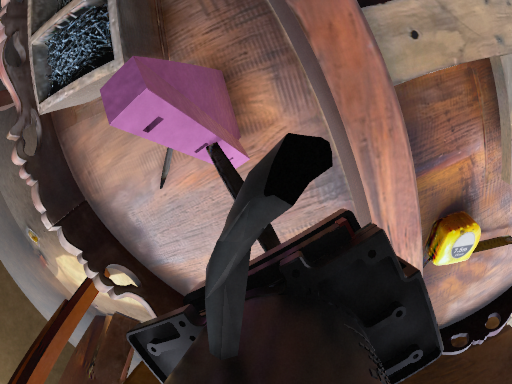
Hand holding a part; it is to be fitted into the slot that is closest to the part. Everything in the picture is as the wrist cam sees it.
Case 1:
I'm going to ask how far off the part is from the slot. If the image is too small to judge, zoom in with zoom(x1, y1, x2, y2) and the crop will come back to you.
zoom(160, 110, 260, 210)
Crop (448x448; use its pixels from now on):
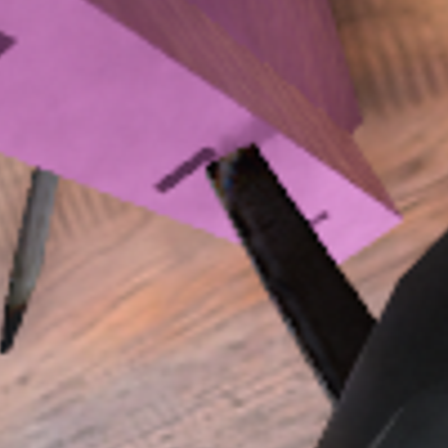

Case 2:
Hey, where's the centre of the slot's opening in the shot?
[185, 169]

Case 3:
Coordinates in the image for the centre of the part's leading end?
[229, 158]

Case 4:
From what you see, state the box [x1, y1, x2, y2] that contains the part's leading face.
[204, 141, 254, 175]

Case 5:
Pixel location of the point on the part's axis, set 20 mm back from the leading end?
[289, 260]

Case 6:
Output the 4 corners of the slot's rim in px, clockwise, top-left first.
[150, 188], [207, 144], [220, 152], [164, 194]

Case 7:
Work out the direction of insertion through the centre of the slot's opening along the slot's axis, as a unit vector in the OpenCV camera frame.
[-0.52, -0.84, 0.16]

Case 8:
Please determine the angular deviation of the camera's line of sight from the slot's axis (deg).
65 deg

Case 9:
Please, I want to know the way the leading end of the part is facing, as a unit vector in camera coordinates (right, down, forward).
[-0.52, -0.84, 0.16]

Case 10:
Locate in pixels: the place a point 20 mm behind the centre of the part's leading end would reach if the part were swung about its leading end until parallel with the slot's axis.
[289, 260]

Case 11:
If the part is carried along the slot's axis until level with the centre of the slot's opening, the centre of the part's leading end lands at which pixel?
[226, 151]

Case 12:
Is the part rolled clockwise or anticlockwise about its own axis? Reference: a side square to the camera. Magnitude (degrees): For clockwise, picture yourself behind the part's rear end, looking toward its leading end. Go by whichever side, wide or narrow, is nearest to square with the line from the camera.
Can't tell exactly from this view: probably between 36 deg clockwise and 4 deg clockwise. A closer look or another angle would help.

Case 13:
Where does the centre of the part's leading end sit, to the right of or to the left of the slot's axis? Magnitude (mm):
right, 7.0 mm

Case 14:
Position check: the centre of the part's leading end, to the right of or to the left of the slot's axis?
right

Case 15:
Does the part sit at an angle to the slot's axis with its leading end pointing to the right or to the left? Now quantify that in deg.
0 deg

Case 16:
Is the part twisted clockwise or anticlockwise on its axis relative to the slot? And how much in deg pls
Hard to tell from this view: probably between 37 deg clockwise and 5 deg clockwise. I'd look again from closer, or from another side.
